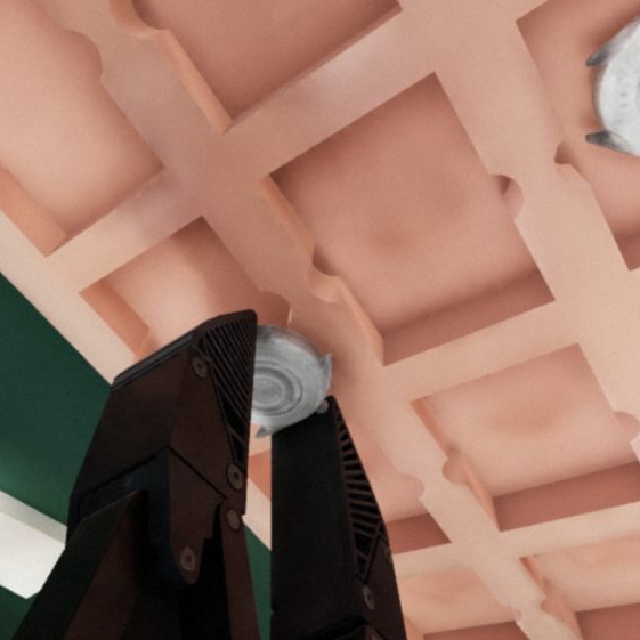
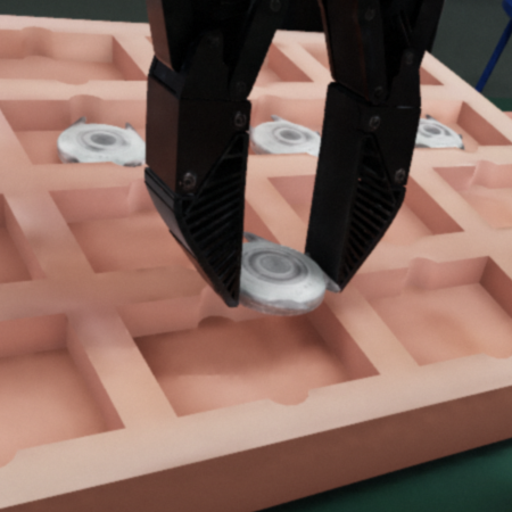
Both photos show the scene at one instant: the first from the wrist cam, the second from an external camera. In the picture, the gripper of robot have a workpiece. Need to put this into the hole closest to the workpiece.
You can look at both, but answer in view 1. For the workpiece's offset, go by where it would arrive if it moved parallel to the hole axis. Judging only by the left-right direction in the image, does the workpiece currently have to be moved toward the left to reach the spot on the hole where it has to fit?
Yes
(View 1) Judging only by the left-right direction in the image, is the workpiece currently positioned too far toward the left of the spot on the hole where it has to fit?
No
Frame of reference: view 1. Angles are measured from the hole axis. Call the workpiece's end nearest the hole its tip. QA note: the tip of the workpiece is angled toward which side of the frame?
Left
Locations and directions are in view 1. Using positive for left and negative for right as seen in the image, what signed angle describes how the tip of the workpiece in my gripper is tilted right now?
3°
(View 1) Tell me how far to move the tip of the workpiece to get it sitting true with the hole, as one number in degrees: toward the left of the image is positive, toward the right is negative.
-3°
